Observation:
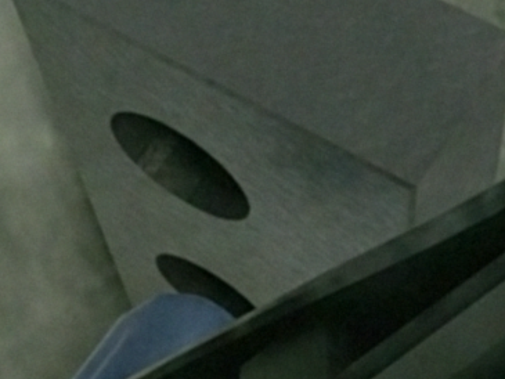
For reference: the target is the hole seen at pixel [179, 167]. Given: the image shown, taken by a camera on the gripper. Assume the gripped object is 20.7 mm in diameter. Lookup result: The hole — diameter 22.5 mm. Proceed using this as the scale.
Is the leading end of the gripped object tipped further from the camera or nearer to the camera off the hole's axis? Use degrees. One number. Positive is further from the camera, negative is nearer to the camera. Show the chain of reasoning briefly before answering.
If it were straight, the gripped object would be seen about 75° from end-on
It's seen about 73° from end-on
Its tail end leans 75 - 73 = 2° nearer to the camera, so its leading end points further from the camera
So: 2
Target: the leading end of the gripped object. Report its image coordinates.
[218, 320]
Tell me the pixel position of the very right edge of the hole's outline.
[248, 216]
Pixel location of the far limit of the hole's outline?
[166, 190]
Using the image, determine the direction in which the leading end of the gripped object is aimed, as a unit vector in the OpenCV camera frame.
[0.58, -0.76, 0.30]
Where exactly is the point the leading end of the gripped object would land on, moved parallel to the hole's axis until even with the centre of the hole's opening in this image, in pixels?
[279, 233]
